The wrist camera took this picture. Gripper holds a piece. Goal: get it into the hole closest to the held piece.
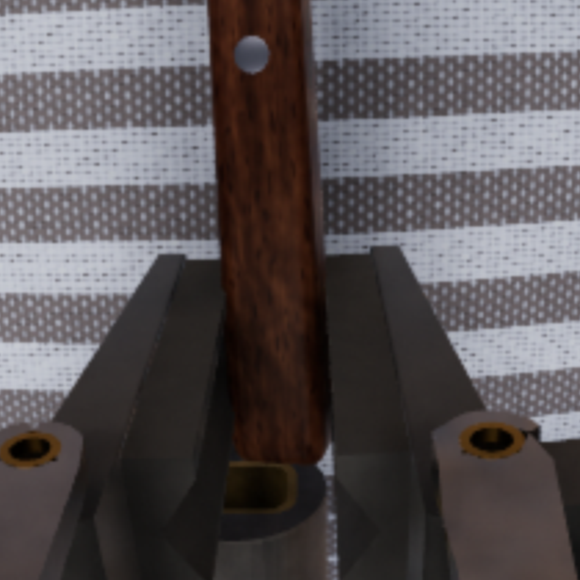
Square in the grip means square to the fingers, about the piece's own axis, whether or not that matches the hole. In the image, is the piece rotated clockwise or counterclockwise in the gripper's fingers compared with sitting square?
clockwise

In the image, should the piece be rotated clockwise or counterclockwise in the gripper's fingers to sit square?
counterclockwise

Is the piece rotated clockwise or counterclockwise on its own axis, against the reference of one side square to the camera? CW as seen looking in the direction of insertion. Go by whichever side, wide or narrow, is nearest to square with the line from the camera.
clockwise

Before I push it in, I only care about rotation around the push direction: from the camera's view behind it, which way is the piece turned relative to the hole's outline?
Clockwise

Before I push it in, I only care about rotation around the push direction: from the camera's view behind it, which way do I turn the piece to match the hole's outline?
Counterclockwise

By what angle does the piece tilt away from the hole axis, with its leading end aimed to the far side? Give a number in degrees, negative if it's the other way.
-8

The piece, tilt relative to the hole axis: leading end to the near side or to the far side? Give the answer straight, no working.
near side

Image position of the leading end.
(283, 456)

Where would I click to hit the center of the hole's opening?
(236, 486)

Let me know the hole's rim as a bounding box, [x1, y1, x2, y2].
[181, 465, 288, 509]

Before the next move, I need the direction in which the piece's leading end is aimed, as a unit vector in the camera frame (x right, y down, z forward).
[0.05, 1.00, 0.01]

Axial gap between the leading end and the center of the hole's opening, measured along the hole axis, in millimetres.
5.6 mm

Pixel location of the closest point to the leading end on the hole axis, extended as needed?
(235, 458)

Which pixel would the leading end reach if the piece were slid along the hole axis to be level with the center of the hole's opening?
(284, 485)

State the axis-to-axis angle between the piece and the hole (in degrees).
8
